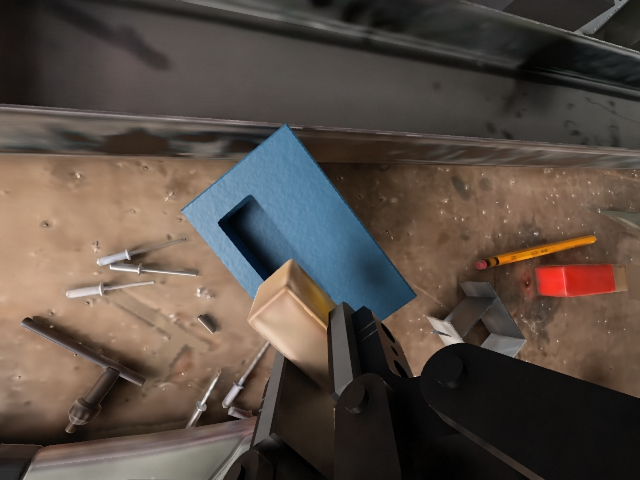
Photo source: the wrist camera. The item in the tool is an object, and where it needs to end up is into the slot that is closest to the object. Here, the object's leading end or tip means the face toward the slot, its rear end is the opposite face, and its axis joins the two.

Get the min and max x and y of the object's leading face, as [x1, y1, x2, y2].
[256, 256, 392, 383]

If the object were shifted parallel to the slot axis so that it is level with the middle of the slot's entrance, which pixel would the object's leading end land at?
[328, 301]

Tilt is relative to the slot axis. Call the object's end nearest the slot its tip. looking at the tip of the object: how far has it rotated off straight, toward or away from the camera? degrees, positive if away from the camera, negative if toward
-10°

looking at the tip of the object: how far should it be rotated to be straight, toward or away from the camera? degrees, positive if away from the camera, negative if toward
+10°

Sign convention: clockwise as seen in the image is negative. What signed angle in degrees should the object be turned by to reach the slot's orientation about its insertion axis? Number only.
-2

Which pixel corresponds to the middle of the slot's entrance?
[276, 261]

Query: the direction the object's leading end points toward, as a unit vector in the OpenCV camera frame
[-0.02, -0.34, 0.94]

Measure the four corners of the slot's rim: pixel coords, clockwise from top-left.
[215, 221], [250, 193], [335, 301], [300, 326]

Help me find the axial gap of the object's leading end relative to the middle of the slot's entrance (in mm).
28 mm

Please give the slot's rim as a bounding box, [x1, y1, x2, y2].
[215, 193, 335, 326]

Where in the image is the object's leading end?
[328, 325]

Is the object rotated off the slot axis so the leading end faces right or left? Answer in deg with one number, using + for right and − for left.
-7

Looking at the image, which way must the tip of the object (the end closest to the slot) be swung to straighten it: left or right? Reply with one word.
right

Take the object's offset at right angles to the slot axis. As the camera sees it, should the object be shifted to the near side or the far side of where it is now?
the near side
